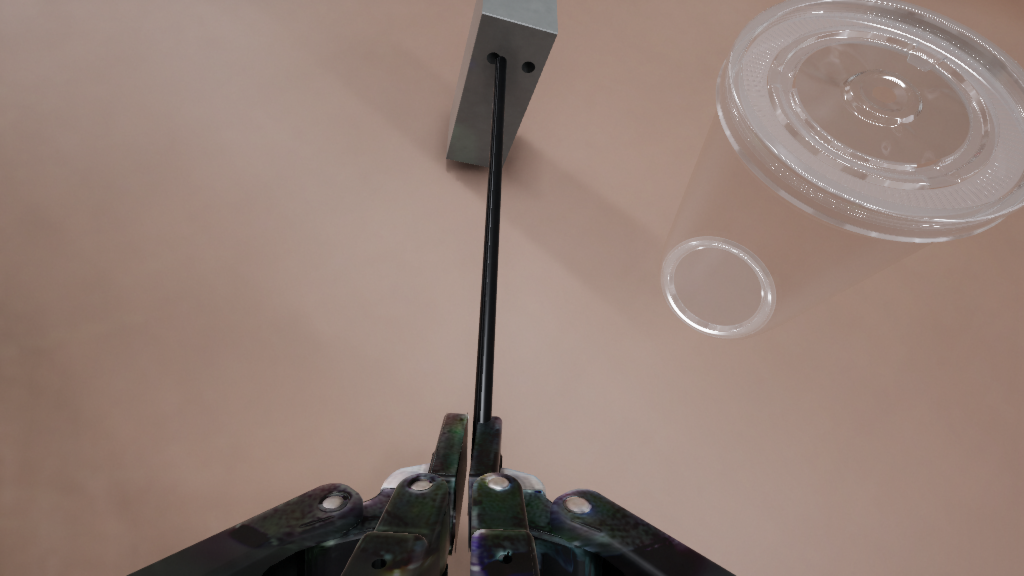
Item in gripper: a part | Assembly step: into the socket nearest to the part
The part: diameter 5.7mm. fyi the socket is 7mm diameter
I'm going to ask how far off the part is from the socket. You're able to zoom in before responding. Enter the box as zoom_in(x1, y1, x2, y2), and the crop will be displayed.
zoom_in(440, 10, 540, 110)
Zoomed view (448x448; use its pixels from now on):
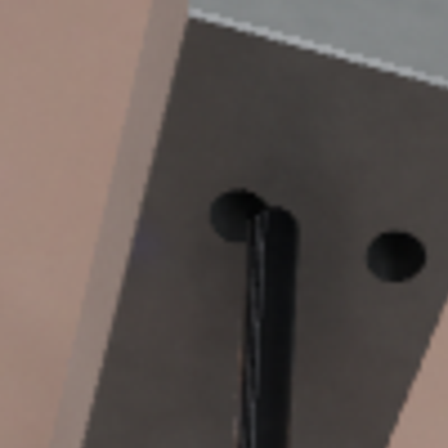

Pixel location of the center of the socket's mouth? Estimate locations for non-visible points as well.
(240, 217)

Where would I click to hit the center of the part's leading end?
(273, 230)

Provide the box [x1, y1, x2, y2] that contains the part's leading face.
[247, 206, 299, 253]

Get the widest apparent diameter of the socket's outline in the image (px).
62 px

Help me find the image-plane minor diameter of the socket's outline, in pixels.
53 px

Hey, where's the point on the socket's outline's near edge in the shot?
(240, 189)

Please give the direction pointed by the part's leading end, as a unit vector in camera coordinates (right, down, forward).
[0.02, -0.87, 0.49]

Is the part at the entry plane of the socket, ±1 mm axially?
No

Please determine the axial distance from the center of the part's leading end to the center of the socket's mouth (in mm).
6.0 mm

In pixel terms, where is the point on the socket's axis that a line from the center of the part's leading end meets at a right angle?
(238, 254)

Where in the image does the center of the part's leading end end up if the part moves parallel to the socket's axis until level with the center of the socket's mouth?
(274, 192)

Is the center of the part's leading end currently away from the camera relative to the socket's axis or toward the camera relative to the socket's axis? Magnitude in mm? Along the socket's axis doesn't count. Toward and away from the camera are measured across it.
Toward, 3.4 mm

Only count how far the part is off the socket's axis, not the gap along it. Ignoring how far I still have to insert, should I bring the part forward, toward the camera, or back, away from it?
I should bring it back.

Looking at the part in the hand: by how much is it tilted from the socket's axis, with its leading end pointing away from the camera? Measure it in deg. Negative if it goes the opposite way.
3

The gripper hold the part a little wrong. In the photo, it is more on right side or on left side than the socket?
Right side

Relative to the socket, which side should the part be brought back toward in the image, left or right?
Left

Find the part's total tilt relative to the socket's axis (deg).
3°
